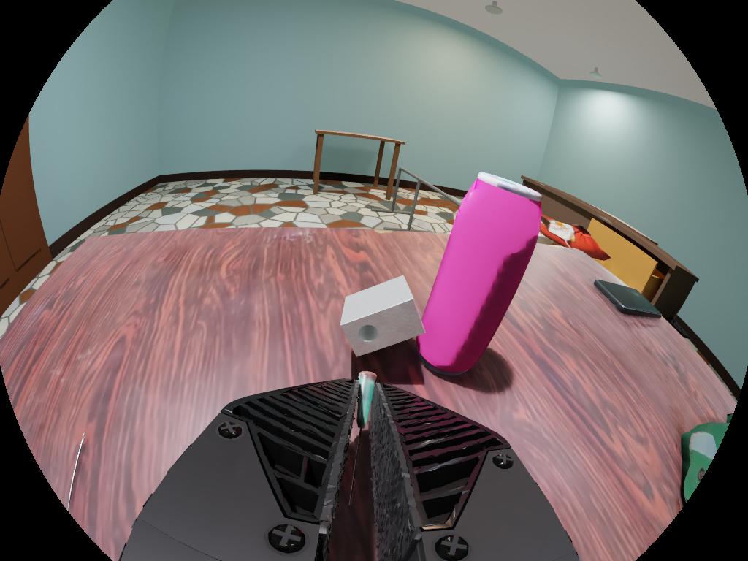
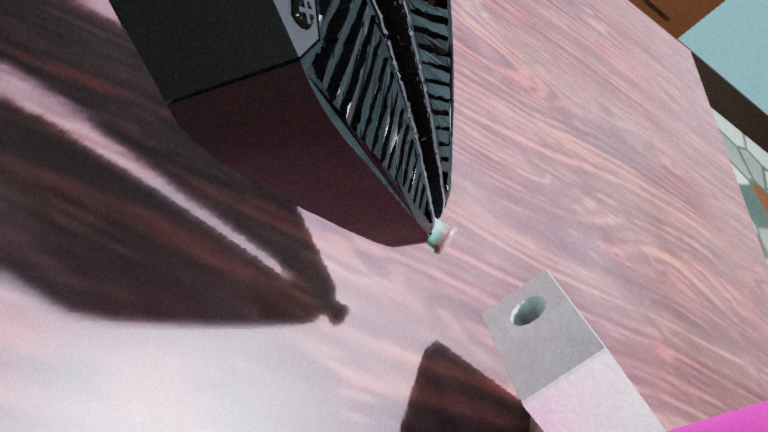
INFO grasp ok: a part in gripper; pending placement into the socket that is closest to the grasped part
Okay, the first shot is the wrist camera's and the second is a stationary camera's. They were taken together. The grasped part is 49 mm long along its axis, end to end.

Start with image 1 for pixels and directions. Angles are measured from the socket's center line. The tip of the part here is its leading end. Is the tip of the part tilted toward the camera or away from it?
toward

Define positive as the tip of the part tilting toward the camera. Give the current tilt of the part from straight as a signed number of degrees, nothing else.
25

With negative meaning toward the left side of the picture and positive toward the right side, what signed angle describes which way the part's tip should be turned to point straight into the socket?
-7°

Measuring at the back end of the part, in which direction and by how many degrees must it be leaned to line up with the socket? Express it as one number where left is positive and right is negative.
-7°

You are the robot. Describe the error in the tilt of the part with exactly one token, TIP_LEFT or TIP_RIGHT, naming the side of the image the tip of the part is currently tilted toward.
TIP_RIGHT

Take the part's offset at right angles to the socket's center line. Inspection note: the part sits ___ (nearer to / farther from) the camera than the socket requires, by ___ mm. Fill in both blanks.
Farther from, 5.4 mm

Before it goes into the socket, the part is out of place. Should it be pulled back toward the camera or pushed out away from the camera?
Pulled back
